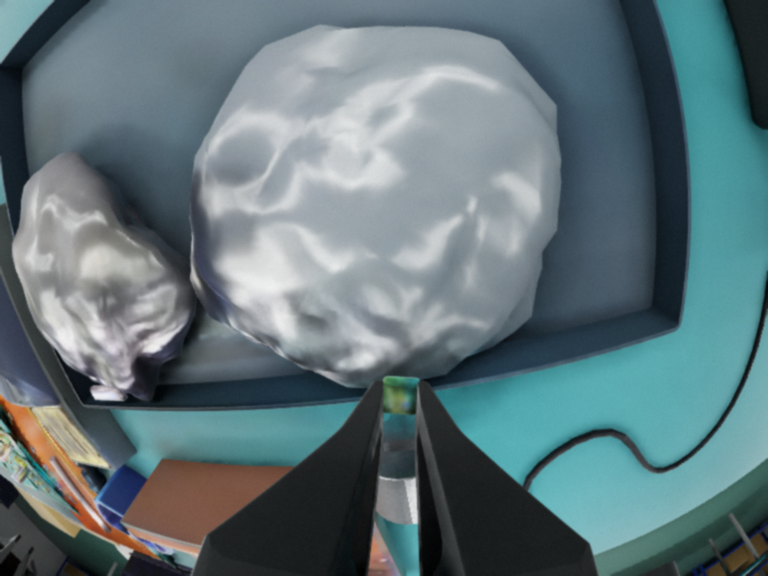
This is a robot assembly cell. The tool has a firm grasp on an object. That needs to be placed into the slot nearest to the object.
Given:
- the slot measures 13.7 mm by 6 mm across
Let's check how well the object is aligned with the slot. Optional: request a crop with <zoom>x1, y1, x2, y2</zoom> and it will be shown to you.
<zoom>330, 360, 470, 500</zoom>
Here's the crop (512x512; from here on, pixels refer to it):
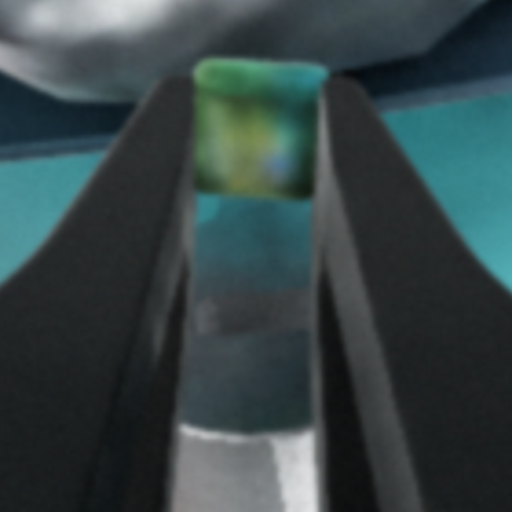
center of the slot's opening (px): (260,312)
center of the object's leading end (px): (253,189)
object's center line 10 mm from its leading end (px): (261,103)
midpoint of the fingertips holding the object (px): (256,126)
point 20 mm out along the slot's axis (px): (235,168)
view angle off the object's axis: 49 degrees
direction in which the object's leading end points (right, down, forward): [-0.04, 0.94, 0.34]
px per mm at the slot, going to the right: 9.8
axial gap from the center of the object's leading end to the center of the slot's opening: 20 mm
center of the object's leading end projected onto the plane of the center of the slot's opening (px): (278,337)
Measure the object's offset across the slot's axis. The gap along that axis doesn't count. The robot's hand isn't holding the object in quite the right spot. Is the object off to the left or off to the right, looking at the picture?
It's off to the right.
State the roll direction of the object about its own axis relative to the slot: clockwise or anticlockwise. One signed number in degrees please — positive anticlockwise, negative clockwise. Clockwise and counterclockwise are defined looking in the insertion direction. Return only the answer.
-1
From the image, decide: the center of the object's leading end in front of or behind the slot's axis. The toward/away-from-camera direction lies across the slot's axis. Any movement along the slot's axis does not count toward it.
in front
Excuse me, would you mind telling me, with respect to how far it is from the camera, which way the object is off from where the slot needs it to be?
Too near the camera
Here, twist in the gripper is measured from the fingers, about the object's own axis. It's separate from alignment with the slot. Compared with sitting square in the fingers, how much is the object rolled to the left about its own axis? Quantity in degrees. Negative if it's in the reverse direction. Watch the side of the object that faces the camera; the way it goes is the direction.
1
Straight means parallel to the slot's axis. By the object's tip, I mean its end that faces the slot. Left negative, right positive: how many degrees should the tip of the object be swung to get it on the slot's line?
11°
